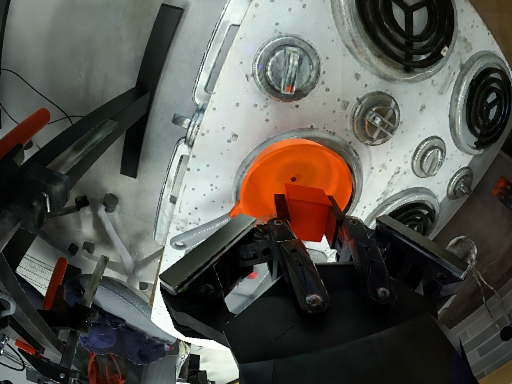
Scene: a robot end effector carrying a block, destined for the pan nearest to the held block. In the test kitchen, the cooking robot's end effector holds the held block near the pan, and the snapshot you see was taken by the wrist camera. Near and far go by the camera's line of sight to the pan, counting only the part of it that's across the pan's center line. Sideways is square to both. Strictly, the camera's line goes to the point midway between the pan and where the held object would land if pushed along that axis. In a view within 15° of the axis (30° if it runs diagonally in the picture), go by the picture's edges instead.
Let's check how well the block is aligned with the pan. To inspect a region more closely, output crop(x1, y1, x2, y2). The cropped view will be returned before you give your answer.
crop(190, 110, 380, 300)
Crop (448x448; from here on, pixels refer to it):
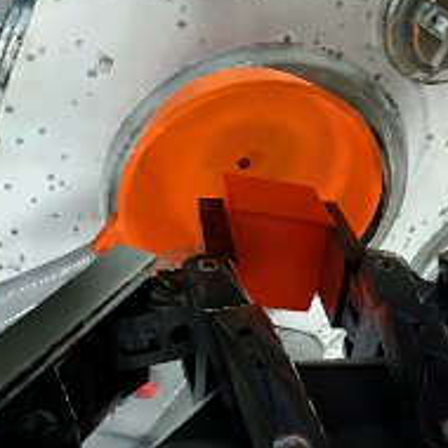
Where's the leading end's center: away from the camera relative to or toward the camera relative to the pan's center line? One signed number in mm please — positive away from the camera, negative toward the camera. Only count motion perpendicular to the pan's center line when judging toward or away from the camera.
0
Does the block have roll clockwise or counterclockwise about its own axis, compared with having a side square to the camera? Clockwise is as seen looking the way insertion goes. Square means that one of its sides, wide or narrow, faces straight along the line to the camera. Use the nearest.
Clockwise
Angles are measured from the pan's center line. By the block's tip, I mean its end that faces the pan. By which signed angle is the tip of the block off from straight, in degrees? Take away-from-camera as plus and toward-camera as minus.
+13°
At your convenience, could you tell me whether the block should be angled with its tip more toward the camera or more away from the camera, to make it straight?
Toward
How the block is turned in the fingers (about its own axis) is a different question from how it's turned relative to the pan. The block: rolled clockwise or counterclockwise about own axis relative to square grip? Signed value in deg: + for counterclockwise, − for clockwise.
-8
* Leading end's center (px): (258, 220)
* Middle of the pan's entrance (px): (254, 205)
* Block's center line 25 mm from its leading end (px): (271, 258)
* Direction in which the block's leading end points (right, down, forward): [0.02, -0.39, 0.92]
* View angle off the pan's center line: 39 deg
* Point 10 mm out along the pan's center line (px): (261, 223)
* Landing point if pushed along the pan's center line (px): (253, 205)
